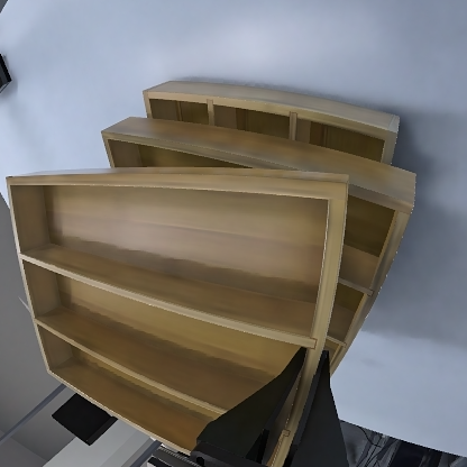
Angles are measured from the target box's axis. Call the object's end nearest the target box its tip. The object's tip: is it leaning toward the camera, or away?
away

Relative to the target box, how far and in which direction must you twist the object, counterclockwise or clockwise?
Twist it 9° clockwise.

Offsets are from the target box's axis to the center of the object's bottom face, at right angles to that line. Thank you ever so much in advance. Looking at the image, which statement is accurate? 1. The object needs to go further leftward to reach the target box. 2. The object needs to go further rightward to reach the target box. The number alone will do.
2
